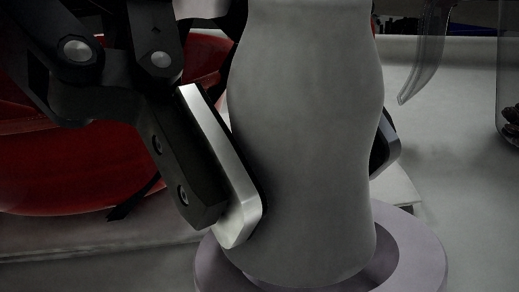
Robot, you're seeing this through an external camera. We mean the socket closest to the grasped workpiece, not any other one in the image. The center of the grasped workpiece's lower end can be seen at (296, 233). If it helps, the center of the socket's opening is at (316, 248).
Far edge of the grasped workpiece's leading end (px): (296, 190)
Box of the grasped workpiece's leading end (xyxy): [218, 190, 375, 288]
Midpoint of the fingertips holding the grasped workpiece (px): (322, 199)
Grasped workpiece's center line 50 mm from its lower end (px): (305, 67)
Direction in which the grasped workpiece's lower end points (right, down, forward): [-0.01, 0.88, 0.47]
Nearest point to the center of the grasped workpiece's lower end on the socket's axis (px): (316, 236)
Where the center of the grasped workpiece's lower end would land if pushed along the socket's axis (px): (297, 245)

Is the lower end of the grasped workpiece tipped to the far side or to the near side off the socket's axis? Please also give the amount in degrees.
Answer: Far side, 5.4°

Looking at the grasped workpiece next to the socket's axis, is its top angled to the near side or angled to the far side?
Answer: Near side

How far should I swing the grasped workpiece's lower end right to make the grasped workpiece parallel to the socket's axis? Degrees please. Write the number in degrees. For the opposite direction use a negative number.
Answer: 5.1

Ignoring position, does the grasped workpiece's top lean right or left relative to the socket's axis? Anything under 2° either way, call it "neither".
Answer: Right

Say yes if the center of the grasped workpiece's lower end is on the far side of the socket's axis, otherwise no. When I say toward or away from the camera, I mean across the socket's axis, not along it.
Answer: Yes

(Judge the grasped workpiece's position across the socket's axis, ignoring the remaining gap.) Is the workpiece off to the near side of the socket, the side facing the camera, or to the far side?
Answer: far
